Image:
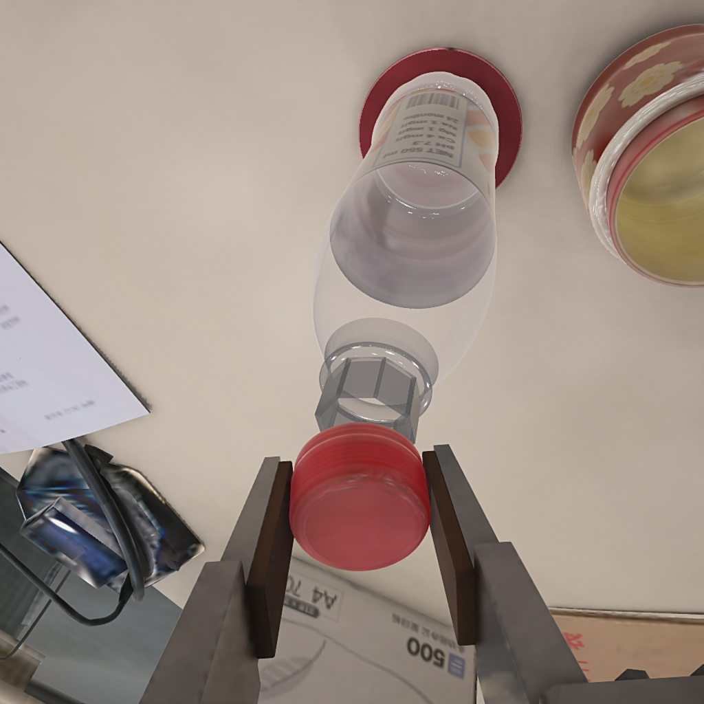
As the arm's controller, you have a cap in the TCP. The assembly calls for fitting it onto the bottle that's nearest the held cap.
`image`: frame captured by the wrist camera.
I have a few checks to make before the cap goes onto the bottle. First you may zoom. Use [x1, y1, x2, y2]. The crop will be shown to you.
[250, 360, 470, 580]
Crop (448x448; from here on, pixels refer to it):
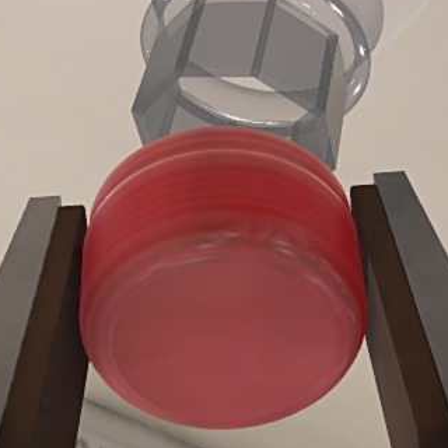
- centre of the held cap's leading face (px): [220, 229]
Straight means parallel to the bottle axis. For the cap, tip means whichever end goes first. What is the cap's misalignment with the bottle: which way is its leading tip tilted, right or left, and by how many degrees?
Left, 10 degrees
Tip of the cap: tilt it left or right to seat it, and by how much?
Right by 10°
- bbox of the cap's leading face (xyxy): [89, 124, 351, 323]
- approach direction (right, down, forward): [0.20, -0.64, 0.74]
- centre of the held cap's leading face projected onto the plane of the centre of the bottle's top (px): [238, 154]
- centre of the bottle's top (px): [233, 139]
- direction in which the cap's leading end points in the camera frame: [-0.01, -0.49, 0.87]
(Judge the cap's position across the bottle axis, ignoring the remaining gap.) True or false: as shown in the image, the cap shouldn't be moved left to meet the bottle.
False
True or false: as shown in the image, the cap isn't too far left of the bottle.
True
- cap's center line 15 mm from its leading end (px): [223, 322]
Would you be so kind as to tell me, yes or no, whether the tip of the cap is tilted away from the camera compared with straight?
Yes
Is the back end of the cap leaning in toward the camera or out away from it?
toward
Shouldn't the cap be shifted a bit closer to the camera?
Yes
